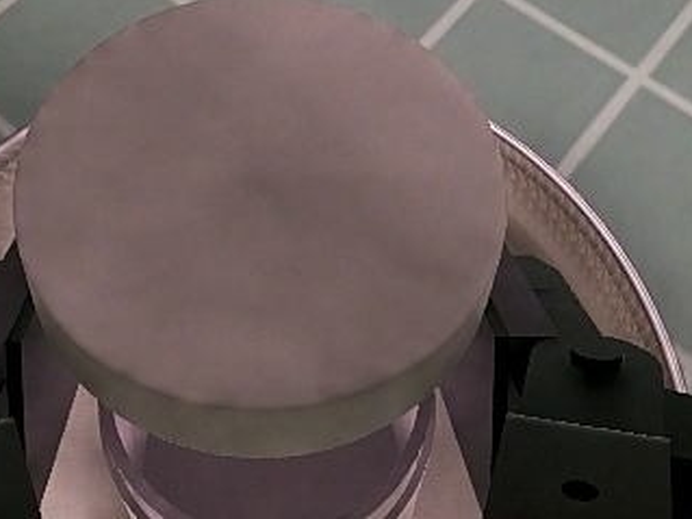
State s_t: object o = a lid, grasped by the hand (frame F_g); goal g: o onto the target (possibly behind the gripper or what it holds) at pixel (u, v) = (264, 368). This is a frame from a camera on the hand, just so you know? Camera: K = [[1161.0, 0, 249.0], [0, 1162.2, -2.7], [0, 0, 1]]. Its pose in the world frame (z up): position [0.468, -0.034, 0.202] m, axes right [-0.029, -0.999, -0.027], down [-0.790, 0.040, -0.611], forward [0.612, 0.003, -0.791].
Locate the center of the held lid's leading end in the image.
[259, 227]

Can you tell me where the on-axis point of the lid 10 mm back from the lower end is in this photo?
[259, 177]

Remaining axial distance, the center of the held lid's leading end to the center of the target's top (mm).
33 mm

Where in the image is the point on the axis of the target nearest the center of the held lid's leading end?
[259, 263]

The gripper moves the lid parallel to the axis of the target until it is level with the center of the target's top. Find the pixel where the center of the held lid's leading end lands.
[264, 336]

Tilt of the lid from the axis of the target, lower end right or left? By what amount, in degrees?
1° left

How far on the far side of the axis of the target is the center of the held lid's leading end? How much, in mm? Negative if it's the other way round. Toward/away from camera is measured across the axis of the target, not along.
4

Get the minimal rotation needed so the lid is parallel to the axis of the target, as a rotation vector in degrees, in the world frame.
[-1, -6, 0]

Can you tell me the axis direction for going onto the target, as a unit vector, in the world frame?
[0.00, 0.00, -1.00]

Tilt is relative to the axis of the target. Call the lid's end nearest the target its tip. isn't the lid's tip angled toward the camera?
yes

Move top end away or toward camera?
toward
